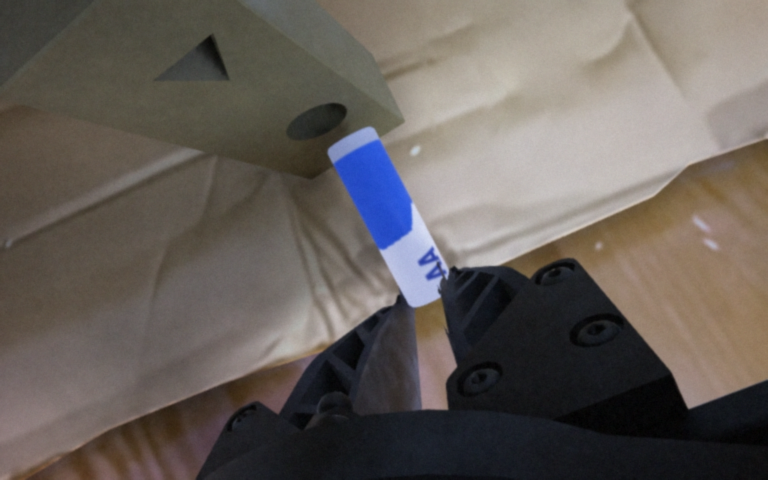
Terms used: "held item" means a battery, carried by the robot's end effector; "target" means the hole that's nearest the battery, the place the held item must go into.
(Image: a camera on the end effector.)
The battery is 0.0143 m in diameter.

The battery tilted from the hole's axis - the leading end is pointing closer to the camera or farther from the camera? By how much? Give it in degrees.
closer, 14 degrees
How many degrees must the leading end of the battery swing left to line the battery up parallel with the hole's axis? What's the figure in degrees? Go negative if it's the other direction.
-3
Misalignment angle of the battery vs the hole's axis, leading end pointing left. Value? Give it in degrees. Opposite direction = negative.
3
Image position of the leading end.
(349, 138)
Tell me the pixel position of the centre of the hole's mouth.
(317, 122)
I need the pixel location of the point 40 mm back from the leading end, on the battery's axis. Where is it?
(417, 267)
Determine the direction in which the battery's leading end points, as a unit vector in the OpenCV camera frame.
[-0.47, -0.88, -0.07]
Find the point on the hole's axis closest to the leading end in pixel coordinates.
(328, 147)
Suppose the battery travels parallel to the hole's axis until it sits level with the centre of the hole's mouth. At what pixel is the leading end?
(337, 113)
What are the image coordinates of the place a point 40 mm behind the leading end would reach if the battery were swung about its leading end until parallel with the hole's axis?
(411, 271)
